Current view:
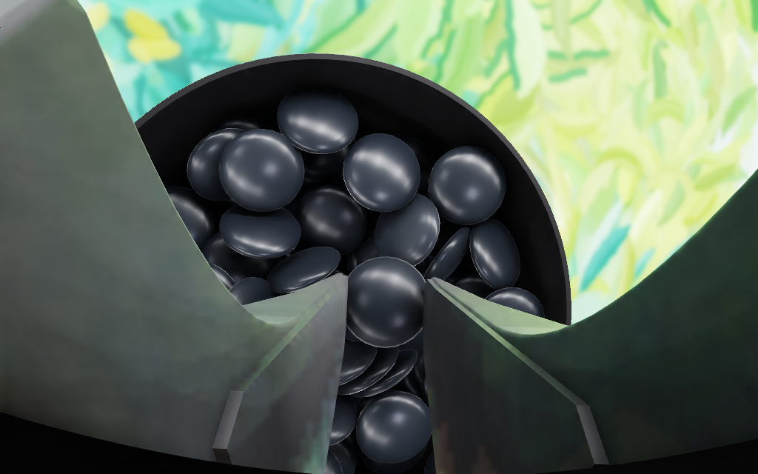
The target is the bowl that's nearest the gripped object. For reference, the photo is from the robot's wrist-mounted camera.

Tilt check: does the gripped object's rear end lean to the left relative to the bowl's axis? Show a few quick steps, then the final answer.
Leading end at (385,301)
10 mm back along its center line: (388,301)
If it were straight, that would be at (394,306)
The difference has a component of 6.4 px to the left
At about 4.28 px/mm, that's 6.4 / 4.28 = 1.5 mm
Its rear end leans asin(1.5 / 10) = 9° that way, so its leading end points to the right
Answer: Yes

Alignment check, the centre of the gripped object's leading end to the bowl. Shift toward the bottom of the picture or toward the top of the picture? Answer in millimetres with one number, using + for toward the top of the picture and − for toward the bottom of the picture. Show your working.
Leading end at (385,301), bowl at (333,316)
Gap along the axis ≈ 3.0 mm
Pushed straight in, it lands at (382,300)
Its miss has a component of 15.1 px toward the top of the picture
Scale that way ≈ 4.04 px/mm
Offset = 15.1 / 4.04 = 3.7 mm
Answer: -3.7

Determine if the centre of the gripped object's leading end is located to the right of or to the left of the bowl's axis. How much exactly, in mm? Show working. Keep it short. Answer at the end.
Leading end at (385,301), bowl at (333,316)
Gap along the axis ≈ 3.0 mm
Pushed straight in, it lands at (382,300)
Its miss has a component of 48.6 px to the right
Scale that way ≈ 3.98 px/mm
Offset = 48.6 / 3.98 = 12.2 mm
Answer: Right, 12.2 mm

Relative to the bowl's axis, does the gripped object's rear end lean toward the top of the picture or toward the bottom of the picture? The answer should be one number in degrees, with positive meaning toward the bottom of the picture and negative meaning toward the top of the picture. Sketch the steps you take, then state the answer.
Leading end at (385,301)
10 mm back along its center line: (388,301)
If it were straight, that would be at (394,306)
The difference has a component of 4.5 px toward the top of the picture
At about 4.41 px/mm, that's 4.5 / 4.41 = 1.0 mm
Its rear end leans asin(1.0 / 10) = 6° that way, so its leading end points toward the bottom of the picture
Answer: -6
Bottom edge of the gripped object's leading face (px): (385,347)
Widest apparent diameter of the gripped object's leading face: 90 px
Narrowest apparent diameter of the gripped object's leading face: 88 px
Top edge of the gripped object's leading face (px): (384,256)
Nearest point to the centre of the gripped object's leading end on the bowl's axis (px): (335,318)
